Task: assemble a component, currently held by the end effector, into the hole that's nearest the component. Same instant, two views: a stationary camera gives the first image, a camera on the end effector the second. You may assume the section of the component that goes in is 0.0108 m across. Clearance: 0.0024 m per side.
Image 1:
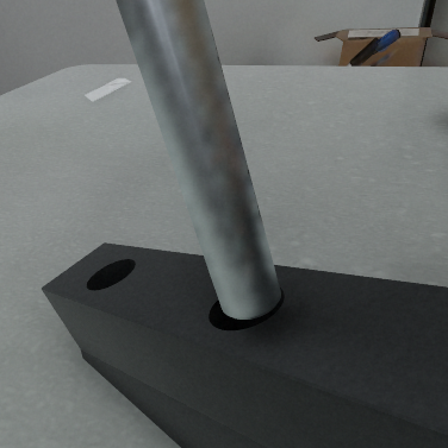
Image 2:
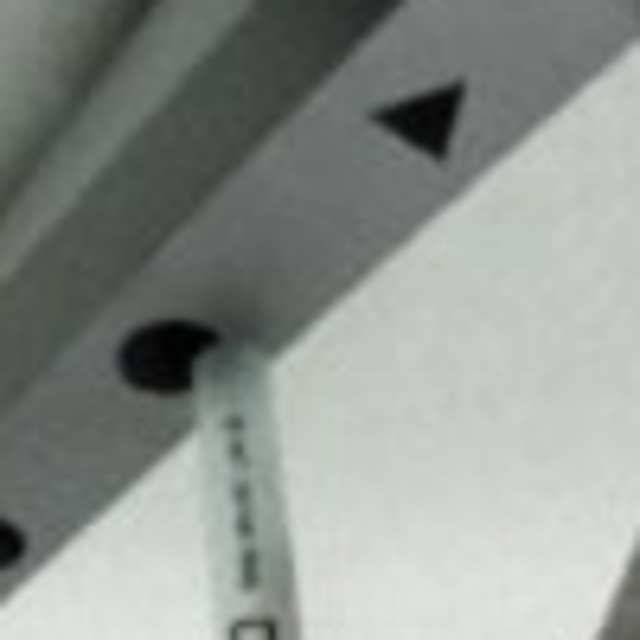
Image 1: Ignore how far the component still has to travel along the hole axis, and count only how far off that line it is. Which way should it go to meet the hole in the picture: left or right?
Left

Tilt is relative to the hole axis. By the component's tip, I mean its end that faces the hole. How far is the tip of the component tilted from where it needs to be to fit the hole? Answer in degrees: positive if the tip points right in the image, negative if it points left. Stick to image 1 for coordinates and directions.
-4°

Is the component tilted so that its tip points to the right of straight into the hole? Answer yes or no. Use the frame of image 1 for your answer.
no

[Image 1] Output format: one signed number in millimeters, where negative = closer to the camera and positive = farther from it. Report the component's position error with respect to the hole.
-8.5

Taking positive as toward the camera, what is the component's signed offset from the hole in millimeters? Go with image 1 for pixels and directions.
+8.5 mm
